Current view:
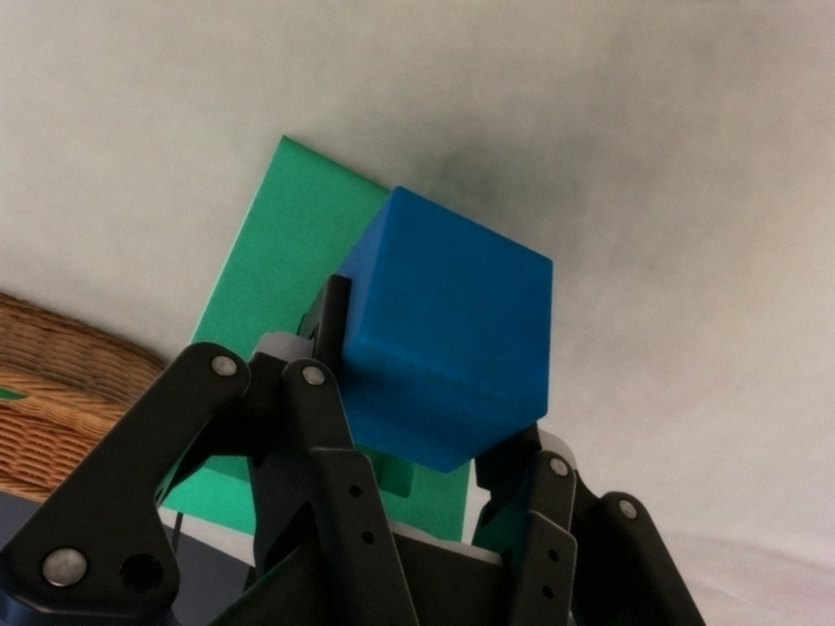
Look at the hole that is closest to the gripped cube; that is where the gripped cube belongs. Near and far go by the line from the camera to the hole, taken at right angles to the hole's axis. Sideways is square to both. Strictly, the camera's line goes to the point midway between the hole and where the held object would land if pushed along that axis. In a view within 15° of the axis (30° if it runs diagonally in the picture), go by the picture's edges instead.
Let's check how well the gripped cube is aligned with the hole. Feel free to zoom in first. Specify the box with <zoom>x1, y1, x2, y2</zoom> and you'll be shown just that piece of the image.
<zoom>150, 110, 590, 550</zoom>
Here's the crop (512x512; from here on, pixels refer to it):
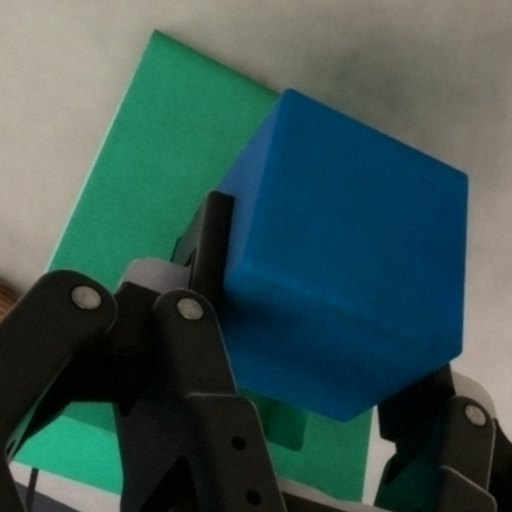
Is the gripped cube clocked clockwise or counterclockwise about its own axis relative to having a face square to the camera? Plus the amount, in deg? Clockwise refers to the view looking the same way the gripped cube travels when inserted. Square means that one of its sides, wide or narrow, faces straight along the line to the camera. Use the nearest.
counterclockwise, 30 deg
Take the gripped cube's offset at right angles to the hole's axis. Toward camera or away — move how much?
6 mm away from the camera.
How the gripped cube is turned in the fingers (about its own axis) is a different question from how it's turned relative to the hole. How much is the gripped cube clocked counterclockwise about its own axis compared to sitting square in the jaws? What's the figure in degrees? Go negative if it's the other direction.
0
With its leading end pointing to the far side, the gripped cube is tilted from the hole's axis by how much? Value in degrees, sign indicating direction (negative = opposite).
1
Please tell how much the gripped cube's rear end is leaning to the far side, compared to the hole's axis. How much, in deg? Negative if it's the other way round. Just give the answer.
-1
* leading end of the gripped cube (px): (274, 307)
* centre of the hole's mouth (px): (237, 340)
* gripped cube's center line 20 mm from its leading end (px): (309, 274)
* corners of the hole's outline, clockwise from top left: (178, 234), (327, 299), (300, 453), (127, 389)
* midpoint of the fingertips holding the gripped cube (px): (307, 256)
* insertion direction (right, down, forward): [-0.47, 0.47, 0.74]
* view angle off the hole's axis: 33 deg
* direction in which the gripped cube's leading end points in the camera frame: [-0.46, 0.47, 0.76]
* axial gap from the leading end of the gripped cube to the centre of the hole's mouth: 32 mm
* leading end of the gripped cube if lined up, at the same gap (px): (286, 294)
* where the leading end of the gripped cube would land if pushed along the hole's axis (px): (225, 352)
